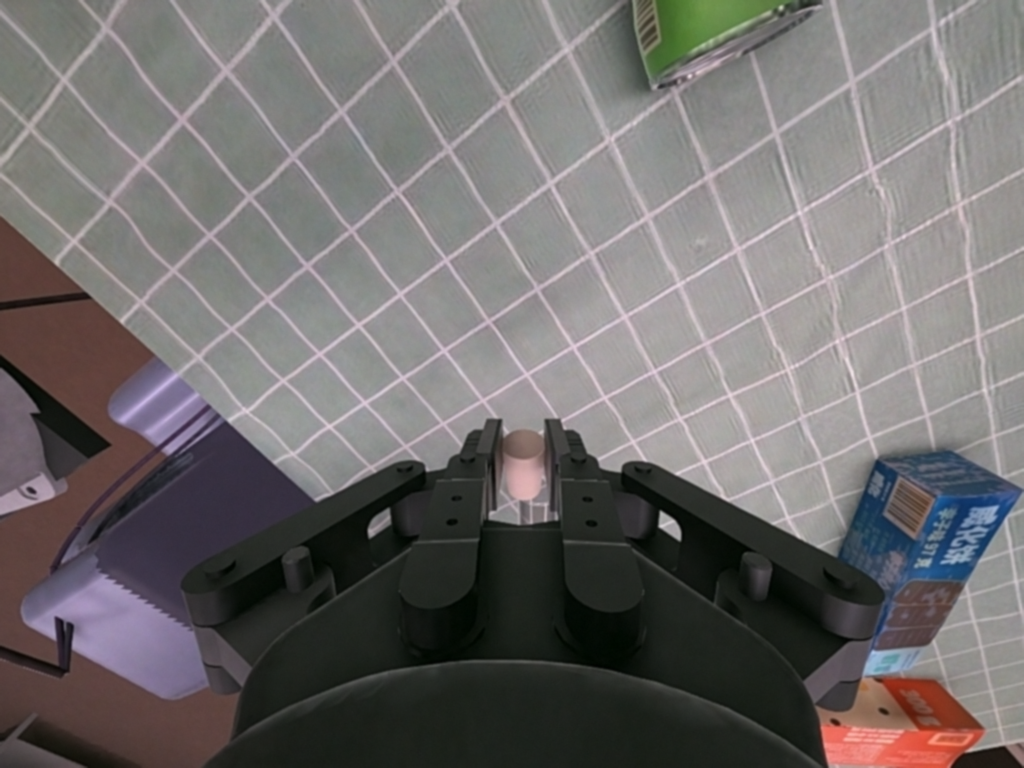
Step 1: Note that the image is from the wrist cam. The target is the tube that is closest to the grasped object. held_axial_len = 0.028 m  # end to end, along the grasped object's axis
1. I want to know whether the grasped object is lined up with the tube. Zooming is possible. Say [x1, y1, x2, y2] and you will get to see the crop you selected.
[460, 410, 570, 520]
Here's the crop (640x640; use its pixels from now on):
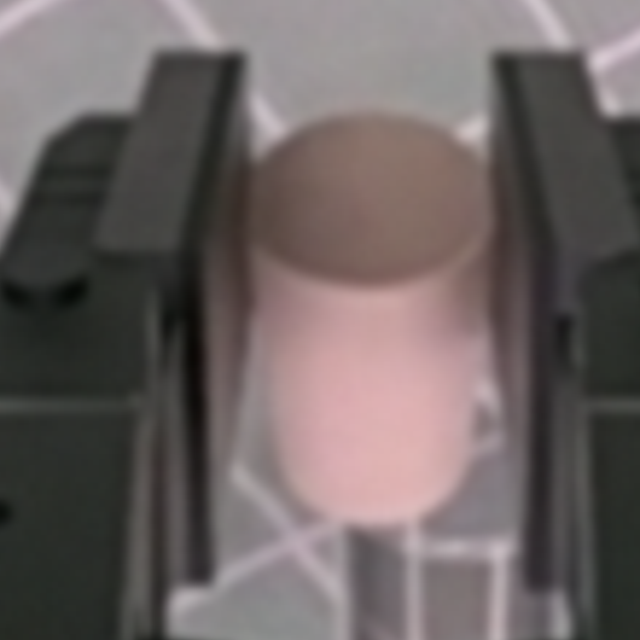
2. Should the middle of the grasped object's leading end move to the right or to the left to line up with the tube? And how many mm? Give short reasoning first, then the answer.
Leading end at x=373, y=450, tube at x=455, y=460
Gap along the axis ≈ 1.7 mm
Pushed straight in, it lands at x=373, y=466
Its miss has a component of 82.2 px to the left
Scale that way ≈ 12.45 px/mm
Offset = 82.2 / 12.45 = 6.6 mm
Final answer: 6.6 mm right
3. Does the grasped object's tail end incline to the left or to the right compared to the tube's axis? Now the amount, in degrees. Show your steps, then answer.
Leading end at x=373, y=450
20 mm back along its center line: x=370, y=271
If it were straight, that would be at x=370, y=246
The difference has a component of 0.9 px to the right
At about 13.28 px/mm, that's 0.9 / 13.28 = 0.1 mm
Its tail end leans asin(0.1 / 20) = 0° that way
Final answer: 0 degrees
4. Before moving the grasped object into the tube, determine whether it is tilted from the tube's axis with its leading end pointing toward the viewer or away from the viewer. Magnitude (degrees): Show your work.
Leading end at x=373, y=450
20 mm back along its center line: x=370, y=271
If it were straight, that would be at x=370, y=246
The difference has a component of 23.0 px toward the viewer
At about 8.11 px/mm, that's 23.0 / 8.11 = 2.8 mm
Its tail end leans asin(2.8 / 20) = 8° that way, so its leading end points away from the viewer
Final answer: 8 degrees away
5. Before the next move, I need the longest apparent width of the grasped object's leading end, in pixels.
194
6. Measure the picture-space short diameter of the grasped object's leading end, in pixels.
154
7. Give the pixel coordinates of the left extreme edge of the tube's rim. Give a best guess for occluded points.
x=348, y=459
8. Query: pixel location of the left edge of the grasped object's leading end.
x=276, y=449
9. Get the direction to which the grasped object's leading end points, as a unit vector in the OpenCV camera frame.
[0.03, 0.83, 0.56]
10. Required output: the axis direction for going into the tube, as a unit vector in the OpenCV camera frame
[0.02, 0.90, 0.44]
